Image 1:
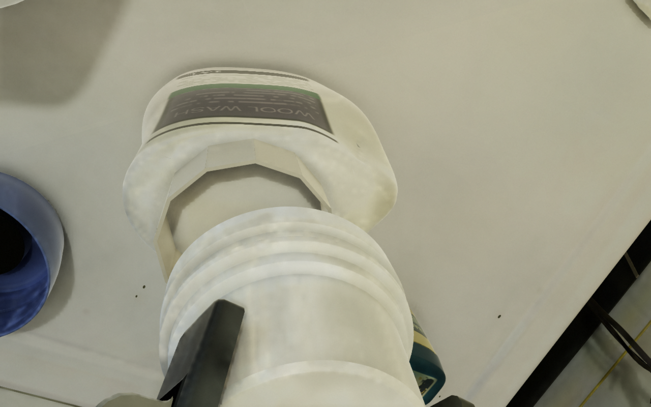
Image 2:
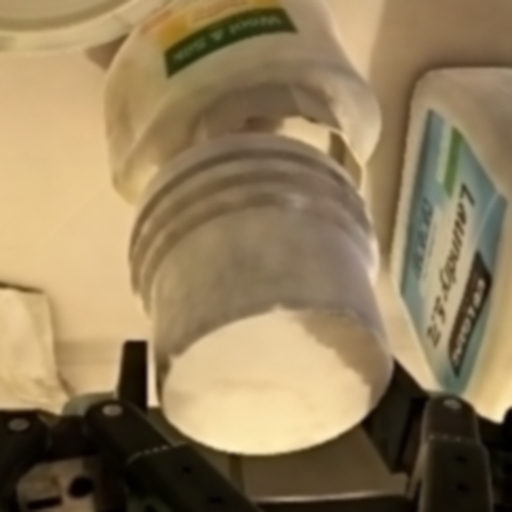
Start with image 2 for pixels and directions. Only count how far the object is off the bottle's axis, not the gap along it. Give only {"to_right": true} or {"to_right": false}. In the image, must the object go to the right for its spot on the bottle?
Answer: {"to_right": true}

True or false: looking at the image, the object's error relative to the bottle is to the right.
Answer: False

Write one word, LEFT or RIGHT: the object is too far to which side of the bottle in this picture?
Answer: LEFT

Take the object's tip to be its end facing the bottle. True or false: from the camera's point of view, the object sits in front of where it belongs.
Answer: True

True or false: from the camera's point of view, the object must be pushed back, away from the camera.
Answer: True

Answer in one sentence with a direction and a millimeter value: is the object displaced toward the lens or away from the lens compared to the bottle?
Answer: It is displaced 6 mm toward the lens.
